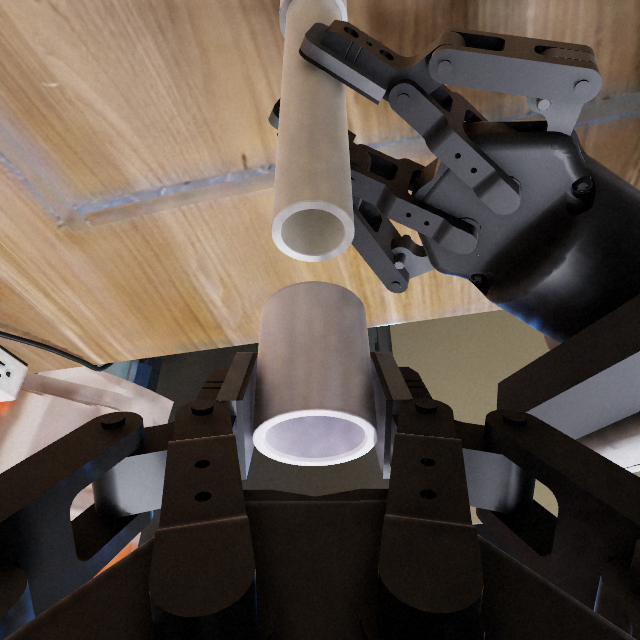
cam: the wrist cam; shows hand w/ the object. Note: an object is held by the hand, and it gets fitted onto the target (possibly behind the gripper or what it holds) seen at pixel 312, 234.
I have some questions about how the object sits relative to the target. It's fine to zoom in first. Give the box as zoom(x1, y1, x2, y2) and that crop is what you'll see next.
zoom(110, 60, 490, 440)
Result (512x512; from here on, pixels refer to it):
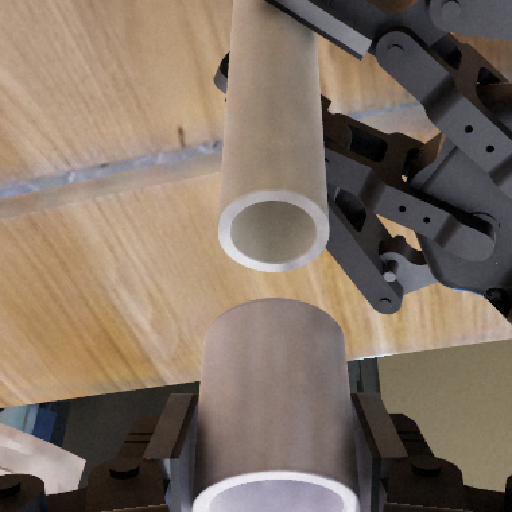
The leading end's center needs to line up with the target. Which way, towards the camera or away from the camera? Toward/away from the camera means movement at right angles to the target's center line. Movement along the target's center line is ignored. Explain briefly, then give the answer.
Leading end at (274, 344), target at (273, 234)
Gap along the axis ≈ 20.6 mm
Pushed straight on, it lands at (274, 280)
Its miss has a component of 45.7 px away from the camera
Scale that way ≈ 2.78 px/mm
Offset = 45.7 / 2.78 = 16.4 mm
Final answer: towards
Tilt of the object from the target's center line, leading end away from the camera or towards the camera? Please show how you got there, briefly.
If it were straight, the object would be seen about 54° from end-on
It's seen about 51° from end-on
Its tail end leans 54 - 51 = 3° towards the camera, so its leading end points away from the camera
Final answer: away
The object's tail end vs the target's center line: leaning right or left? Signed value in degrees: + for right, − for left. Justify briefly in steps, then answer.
Leading end at (274, 344)
30 mm back along its center line: (275, 453)
If it were straight, that would be at (273, 457)
The difference has a component of 2.1 px right
At about 4.67 px/mm, that's 2.1 / 4.67 = 0.4 mm
Its tail end leans asin(0.4 / 30) = 1° that way, so its leading end points left
Final answer: 1
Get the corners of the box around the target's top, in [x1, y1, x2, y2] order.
[216, 191, 328, 272]
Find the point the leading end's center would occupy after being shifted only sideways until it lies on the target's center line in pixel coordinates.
(272, 301)
